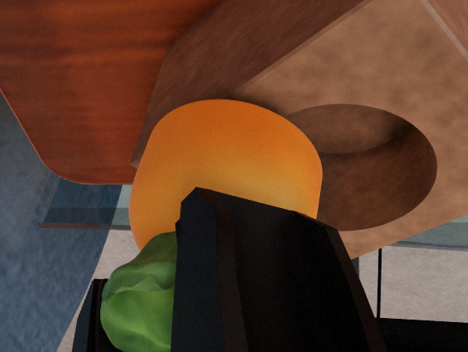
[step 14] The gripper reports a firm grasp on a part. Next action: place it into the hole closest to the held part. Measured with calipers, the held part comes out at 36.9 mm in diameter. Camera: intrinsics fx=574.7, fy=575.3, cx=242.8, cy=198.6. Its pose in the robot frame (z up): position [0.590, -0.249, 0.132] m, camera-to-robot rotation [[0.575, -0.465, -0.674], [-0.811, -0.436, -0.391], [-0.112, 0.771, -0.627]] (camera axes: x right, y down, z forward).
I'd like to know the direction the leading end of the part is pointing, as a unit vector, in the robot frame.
[0.02, -0.07, -1.00]
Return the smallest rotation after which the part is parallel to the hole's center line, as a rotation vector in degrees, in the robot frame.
[4, 1, 0]
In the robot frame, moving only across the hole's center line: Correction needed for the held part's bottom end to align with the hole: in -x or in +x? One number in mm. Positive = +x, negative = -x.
7.8
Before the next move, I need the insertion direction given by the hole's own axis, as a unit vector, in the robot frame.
[0.00, 0.00, -1.00]
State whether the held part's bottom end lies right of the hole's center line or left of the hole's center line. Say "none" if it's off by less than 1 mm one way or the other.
Left
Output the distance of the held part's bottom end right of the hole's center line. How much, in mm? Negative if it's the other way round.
-22.5
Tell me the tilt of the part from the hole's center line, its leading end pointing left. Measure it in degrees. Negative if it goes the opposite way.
-4
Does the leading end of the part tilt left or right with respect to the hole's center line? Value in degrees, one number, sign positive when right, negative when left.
4
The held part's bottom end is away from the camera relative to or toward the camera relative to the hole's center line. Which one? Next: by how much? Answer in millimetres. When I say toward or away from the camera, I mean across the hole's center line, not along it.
Toward, 6.6 mm
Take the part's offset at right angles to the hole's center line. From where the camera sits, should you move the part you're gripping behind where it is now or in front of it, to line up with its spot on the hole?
Behind
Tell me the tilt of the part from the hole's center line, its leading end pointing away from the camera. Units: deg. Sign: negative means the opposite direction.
1
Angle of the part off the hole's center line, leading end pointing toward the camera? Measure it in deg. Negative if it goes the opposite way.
-1
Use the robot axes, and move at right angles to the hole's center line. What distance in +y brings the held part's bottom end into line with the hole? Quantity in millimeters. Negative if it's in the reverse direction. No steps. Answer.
-22.2
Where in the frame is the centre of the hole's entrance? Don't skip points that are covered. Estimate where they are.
(338, 175)
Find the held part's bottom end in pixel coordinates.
(235, 163)
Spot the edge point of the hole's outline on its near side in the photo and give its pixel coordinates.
(352, 104)
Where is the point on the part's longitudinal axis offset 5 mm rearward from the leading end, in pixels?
(230, 180)
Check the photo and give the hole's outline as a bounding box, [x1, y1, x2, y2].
[245, 104, 437, 231]
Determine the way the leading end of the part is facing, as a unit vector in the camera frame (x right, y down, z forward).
[0.18, -0.75, 0.64]
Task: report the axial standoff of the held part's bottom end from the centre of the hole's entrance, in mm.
4.9 mm
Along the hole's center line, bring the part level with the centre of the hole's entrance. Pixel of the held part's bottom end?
(237, 146)
